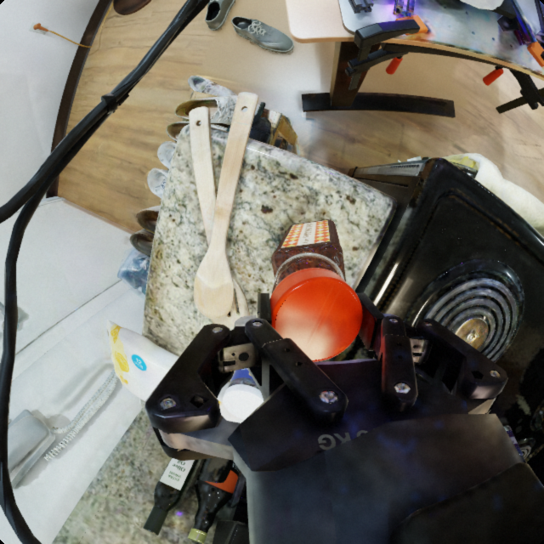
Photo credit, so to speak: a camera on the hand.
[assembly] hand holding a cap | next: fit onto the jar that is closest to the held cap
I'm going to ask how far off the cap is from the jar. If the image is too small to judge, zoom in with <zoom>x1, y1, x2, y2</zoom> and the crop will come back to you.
<zoom>250, 230, 400, 380</zoom>
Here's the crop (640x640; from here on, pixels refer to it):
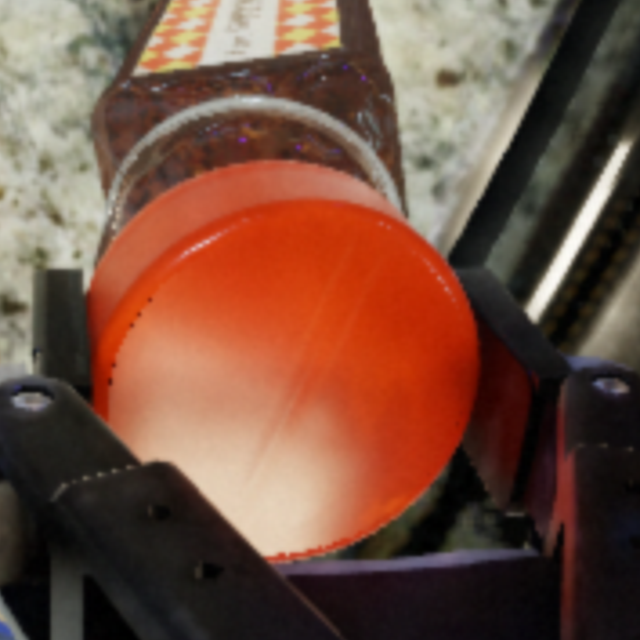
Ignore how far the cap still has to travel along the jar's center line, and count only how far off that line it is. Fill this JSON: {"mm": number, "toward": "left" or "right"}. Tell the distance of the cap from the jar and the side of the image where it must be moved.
{"mm": 3.2, "toward": "left"}
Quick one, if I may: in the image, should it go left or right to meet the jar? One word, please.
left
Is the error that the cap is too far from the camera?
Yes
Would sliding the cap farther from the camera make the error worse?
Yes
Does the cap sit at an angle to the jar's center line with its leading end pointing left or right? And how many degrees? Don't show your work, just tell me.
left, 13.3°
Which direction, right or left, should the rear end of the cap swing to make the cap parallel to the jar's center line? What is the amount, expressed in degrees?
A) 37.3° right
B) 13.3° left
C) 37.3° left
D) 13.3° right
B
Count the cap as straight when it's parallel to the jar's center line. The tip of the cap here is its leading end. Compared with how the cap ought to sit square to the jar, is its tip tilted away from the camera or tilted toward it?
Away from the camera
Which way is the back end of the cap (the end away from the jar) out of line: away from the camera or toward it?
Toward it
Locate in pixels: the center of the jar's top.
[246, 296]
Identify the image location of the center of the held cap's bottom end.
[261, 336]
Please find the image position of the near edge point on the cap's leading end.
[276, 156]
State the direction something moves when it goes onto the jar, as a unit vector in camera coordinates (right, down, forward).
[0.18, -0.36, 0.91]
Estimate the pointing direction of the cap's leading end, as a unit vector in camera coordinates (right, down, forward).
[-0.06, -0.26, 0.96]
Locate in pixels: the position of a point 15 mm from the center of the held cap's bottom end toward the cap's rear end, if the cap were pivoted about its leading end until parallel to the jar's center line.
[256, 388]
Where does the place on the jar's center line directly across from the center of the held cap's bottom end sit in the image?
[241, 328]
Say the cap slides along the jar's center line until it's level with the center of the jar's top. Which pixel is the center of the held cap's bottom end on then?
[264, 303]
